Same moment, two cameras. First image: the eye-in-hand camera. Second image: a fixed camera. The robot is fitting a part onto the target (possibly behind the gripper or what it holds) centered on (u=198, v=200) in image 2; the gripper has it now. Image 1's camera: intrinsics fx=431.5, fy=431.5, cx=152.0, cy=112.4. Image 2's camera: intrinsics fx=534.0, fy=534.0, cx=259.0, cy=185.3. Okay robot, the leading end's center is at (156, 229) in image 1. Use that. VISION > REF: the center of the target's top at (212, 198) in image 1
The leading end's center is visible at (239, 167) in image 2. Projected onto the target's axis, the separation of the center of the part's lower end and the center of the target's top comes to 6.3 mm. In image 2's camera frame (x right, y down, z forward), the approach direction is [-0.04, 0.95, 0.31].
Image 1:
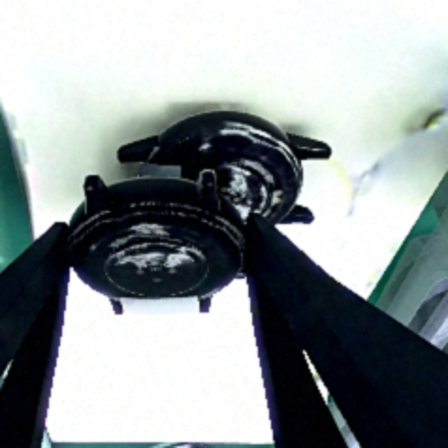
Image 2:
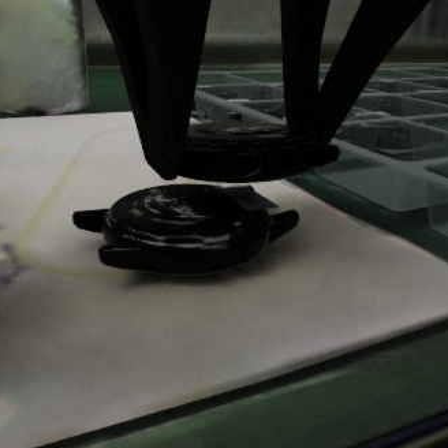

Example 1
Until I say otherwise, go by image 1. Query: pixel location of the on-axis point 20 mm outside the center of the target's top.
(222, 262)
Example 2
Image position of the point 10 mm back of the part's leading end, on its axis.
(156, 264)
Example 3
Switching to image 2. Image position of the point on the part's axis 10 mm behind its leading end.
(239, 133)
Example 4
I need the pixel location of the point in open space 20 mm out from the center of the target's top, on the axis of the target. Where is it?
(198, 128)
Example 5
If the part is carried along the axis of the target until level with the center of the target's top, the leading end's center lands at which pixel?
(238, 188)
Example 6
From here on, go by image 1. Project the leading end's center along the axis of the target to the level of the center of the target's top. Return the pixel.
(156, 211)
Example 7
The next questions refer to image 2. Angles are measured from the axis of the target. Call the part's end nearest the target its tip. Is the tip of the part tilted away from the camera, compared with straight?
No
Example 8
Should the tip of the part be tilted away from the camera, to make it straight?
Yes
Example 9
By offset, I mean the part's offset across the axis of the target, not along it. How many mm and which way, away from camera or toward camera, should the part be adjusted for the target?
11 mm toward the camera.
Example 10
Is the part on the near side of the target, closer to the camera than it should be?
No
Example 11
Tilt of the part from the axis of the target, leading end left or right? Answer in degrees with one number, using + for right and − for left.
1
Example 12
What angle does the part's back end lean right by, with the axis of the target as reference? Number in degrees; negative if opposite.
-1
